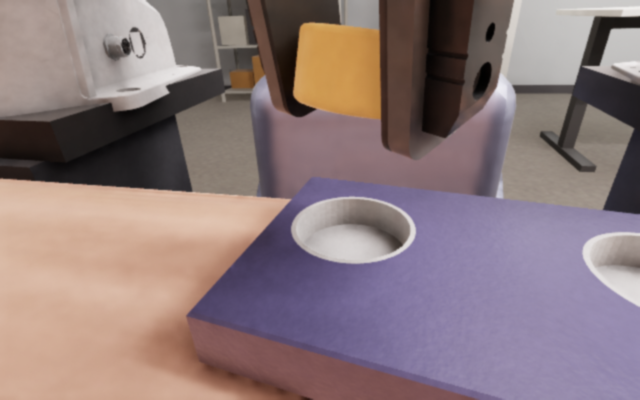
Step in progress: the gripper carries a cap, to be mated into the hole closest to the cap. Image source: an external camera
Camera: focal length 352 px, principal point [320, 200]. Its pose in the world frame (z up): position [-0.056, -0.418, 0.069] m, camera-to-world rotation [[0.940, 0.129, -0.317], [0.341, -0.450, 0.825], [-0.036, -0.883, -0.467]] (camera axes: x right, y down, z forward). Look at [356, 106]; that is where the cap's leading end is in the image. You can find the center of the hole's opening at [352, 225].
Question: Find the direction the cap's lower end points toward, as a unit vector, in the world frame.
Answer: [-0.13, -0.12, -0.98]
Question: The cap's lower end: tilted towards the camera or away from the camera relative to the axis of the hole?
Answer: Towards
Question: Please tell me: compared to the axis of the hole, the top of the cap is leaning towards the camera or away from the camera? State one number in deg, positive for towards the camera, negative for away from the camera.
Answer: -5
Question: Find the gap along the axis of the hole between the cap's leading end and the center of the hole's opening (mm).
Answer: 33.7 mm
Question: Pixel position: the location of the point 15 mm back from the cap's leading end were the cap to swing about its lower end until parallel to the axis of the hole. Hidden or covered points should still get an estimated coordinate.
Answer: [357, 38]
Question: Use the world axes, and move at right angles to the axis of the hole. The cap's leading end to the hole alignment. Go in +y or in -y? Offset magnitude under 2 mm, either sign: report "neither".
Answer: neither
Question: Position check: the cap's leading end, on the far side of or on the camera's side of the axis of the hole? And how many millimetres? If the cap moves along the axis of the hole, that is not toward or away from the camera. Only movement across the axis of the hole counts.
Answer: Camera's side, 0.3 mm
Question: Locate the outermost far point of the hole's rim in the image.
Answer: [352, 198]
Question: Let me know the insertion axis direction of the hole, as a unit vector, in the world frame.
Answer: [0.00, 0.00, -1.00]
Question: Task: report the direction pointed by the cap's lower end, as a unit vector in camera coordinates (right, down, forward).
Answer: [-0.13, 0.91, 0.40]
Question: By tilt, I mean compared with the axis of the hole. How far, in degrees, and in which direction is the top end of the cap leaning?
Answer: 9° to the right
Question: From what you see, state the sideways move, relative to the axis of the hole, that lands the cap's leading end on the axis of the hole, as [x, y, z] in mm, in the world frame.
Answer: [-0.8, 0.1, 0.0]
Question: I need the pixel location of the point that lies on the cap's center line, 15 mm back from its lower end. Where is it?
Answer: [367, 38]
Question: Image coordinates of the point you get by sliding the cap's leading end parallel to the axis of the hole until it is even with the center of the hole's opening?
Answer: [355, 225]
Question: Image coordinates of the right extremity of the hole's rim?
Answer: [410, 226]
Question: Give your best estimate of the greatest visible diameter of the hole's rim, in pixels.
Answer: 115 px
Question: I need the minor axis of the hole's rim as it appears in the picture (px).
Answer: 61 px
